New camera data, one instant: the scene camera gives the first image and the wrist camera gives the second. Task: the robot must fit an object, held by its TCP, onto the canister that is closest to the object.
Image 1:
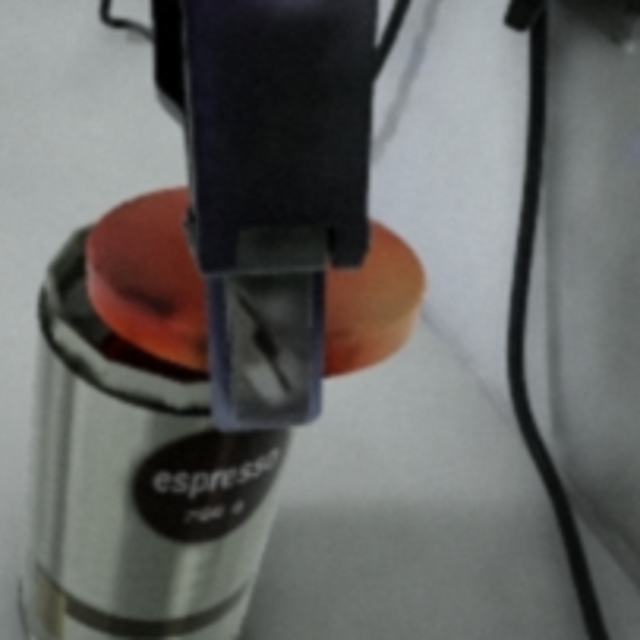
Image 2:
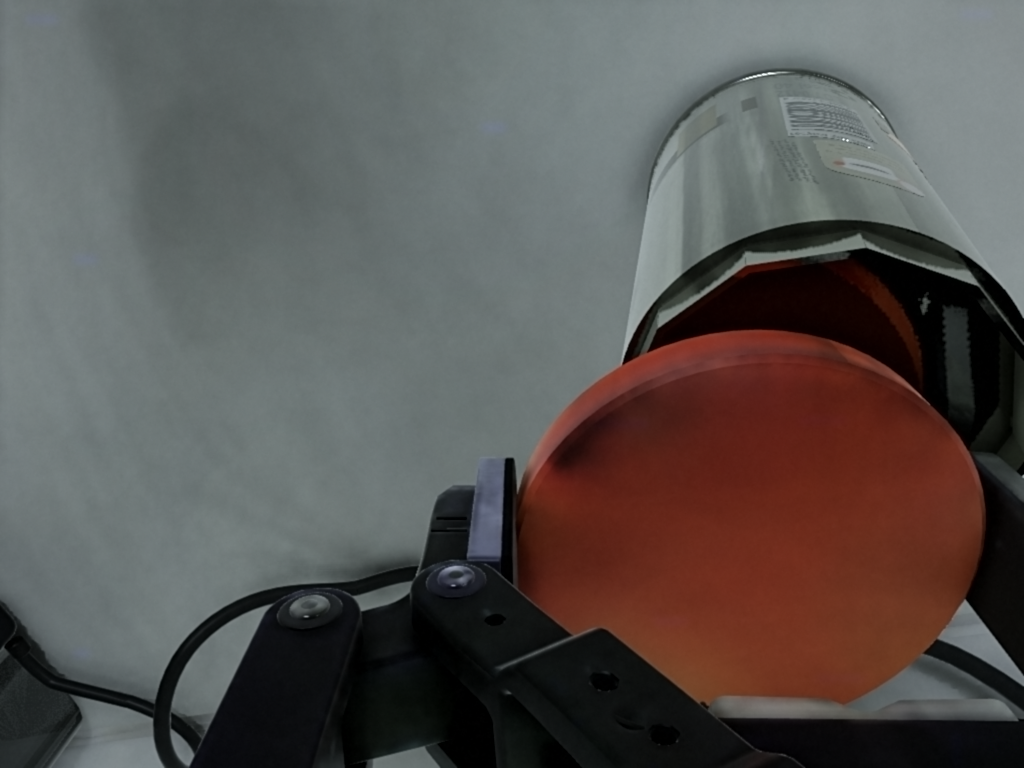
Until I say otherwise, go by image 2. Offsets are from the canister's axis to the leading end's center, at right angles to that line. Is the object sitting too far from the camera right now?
Yes
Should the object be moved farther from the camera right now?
No
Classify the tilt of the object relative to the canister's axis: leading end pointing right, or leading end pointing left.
Left
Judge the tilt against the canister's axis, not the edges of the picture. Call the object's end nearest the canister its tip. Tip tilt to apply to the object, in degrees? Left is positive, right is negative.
-11°
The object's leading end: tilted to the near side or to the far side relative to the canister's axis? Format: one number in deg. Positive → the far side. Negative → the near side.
1
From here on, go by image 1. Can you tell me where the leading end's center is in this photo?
(254, 289)
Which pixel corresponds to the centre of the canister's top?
(190, 286)
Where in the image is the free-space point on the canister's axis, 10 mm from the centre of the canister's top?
(195, 254)
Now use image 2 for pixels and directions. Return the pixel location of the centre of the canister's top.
(821, 435)
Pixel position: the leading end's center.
(731, 529)
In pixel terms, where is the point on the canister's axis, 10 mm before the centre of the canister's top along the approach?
(828, 468)
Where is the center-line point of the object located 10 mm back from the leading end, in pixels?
(744, 566)
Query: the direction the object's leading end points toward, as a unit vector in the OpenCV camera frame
[0.01, -0.46, 0.89]
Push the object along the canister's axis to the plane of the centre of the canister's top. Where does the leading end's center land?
(729, 487)
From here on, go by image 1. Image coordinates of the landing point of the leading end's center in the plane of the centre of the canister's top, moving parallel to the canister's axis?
(245, 329)
